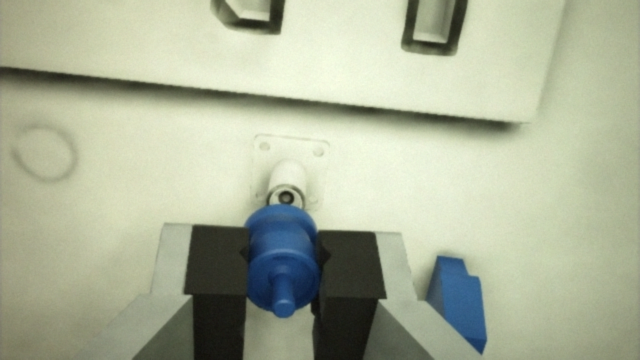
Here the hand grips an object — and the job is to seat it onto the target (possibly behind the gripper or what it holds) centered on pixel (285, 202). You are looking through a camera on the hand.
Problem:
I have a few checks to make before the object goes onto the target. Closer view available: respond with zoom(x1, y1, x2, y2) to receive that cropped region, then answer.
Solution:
zoom(200, 130, 400, 330)
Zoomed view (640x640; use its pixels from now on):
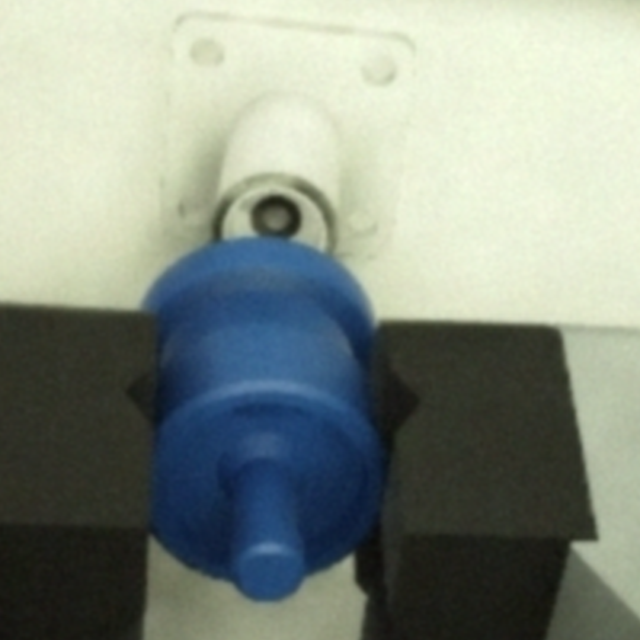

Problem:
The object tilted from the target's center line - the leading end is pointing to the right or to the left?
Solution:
left

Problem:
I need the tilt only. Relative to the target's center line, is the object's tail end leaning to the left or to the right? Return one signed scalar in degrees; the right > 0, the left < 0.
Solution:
5

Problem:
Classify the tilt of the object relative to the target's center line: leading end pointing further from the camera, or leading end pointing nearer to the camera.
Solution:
nearer

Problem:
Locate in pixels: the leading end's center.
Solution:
(255, 337)

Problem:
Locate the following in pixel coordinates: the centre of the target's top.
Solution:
(274, 233)

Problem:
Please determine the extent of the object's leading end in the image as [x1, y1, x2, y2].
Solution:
[131, 232, 376, 437]

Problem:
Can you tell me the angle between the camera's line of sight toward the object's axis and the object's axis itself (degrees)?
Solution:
33°

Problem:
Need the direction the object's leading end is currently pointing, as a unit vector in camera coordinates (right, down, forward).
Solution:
[-0.08, -0.46, 0.88]

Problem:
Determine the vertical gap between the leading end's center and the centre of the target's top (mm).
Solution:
14.1 mm

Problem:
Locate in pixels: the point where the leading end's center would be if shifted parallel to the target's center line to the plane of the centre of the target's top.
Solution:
(267, 233)

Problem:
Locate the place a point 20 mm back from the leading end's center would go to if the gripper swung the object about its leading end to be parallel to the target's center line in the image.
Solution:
(231, 528)
